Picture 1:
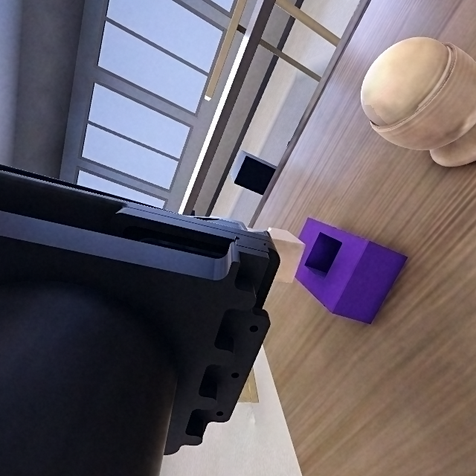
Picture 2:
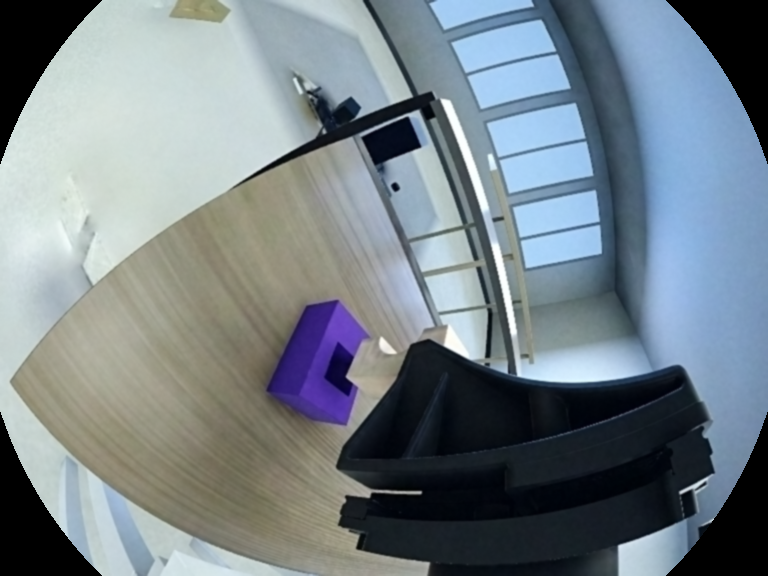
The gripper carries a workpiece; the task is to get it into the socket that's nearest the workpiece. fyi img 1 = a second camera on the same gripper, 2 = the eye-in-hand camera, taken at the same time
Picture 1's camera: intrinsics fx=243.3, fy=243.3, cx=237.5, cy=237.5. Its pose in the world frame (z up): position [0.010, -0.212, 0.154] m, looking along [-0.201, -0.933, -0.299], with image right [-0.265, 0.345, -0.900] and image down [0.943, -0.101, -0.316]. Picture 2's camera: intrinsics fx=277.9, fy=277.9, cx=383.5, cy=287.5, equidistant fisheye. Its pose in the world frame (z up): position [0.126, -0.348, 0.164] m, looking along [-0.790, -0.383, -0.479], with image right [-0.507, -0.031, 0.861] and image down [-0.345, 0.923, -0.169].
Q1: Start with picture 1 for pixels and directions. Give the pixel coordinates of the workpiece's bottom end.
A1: [290, 255]

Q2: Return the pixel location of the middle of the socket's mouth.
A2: [321, 255]

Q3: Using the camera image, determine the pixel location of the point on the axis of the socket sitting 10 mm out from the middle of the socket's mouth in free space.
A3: [311, 251]

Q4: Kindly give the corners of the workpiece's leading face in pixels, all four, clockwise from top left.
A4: [288, 230], [307, 244], [293, 283], [276, 264]

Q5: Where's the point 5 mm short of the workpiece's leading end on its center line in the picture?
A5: [284, 254]

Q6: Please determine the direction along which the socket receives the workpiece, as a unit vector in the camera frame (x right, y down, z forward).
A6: [0.90, 0.32, 0.30]

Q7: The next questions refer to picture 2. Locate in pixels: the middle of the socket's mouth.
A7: [343, 369]

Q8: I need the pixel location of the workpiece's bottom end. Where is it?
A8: [367, 370]

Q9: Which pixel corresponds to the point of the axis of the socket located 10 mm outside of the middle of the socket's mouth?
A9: [354, 369]

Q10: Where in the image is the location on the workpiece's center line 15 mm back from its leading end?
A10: [385, 369]

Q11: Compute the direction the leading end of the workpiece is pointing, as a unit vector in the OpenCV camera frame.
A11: [-0.78, 0.21, 0.59]

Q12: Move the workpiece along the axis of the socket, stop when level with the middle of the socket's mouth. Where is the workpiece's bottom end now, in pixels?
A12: [335, 370]

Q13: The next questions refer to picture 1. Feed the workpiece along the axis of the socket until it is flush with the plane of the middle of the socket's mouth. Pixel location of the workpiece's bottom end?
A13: [320, 266]

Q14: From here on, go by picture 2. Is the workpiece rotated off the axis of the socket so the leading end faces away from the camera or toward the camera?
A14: Away

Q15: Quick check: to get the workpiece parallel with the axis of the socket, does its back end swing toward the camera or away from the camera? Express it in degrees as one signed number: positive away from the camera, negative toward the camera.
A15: 8

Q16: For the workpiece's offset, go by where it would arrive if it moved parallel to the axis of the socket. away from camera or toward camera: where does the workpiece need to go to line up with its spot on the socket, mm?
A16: away from camera, 9 mm

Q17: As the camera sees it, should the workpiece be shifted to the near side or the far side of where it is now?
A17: the far side

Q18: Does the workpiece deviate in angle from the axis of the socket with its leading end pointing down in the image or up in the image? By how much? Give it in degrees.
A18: 1° down

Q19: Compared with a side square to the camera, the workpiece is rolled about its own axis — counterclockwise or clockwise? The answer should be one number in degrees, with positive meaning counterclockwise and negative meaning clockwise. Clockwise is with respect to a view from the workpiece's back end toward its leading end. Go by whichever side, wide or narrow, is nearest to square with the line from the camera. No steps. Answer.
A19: -33

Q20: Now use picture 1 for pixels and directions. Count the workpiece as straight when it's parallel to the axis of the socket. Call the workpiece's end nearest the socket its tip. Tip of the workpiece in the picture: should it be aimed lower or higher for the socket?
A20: lower
